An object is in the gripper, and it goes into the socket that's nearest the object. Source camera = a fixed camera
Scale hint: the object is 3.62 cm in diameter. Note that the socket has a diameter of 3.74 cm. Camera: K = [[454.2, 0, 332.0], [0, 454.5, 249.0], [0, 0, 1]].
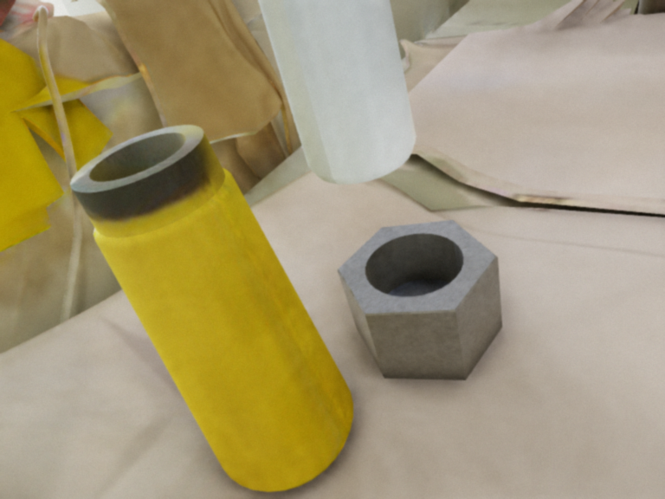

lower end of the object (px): (362, 155)
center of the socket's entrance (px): (413, 262)
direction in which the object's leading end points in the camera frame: [0.26, 0.74, 0.62]
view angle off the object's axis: 62 degrees
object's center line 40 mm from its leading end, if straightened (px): (331, 27)
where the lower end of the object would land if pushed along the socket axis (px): (389, 264)

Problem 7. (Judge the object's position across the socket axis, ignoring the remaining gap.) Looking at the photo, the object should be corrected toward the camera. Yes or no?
Yes

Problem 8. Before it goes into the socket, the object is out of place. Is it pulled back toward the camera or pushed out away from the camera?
Pushed out

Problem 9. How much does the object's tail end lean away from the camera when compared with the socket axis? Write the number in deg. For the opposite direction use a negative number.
-4

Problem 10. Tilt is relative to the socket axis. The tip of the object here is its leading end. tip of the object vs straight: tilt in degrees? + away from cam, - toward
+4°
